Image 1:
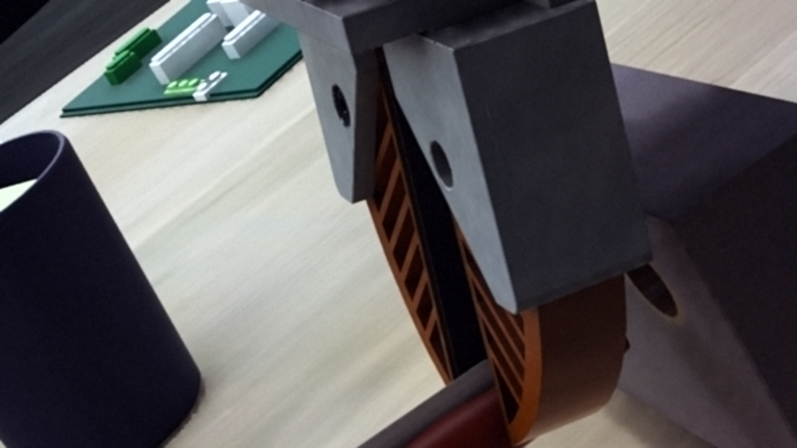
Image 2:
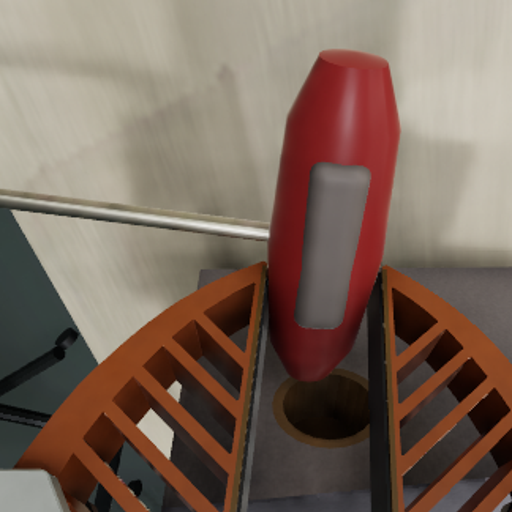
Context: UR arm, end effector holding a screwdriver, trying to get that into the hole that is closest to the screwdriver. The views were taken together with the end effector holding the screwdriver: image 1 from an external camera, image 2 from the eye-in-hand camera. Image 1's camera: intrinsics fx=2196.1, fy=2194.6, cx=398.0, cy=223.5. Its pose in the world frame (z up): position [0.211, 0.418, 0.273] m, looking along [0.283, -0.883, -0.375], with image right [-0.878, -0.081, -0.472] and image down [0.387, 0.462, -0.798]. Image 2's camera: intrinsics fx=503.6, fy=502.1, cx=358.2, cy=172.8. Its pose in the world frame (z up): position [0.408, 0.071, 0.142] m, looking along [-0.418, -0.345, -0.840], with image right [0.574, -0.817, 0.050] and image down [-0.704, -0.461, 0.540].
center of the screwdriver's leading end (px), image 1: (619, 327)
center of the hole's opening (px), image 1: (645, 279)
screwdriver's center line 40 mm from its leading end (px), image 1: (464, 433)
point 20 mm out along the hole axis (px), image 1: (570, 331)
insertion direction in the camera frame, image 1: [0.82, -0.56, 0.16]
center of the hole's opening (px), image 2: (329, 404)
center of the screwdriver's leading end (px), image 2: (307, 368)
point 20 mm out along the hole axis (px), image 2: (337, 357)
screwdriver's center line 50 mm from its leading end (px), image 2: (330, 217)
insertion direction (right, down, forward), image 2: [-0.13, 0.84, 0.53]
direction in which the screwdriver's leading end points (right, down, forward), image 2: [-0.15, 0.83, 0.53]
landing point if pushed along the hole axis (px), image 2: (304, 396)
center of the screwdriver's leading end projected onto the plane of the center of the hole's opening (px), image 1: (663, 295)
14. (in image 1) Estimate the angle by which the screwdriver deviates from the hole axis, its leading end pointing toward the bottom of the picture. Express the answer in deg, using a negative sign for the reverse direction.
1
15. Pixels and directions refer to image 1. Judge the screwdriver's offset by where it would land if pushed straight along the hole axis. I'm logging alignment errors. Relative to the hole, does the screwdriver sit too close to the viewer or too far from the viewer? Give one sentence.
It sits too close to the viewer.
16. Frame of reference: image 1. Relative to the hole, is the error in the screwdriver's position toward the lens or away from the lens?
Toward the lens
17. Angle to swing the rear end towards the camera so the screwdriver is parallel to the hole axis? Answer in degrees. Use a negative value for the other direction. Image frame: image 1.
1
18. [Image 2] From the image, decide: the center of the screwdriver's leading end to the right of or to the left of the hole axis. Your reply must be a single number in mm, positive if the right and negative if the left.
-6.9
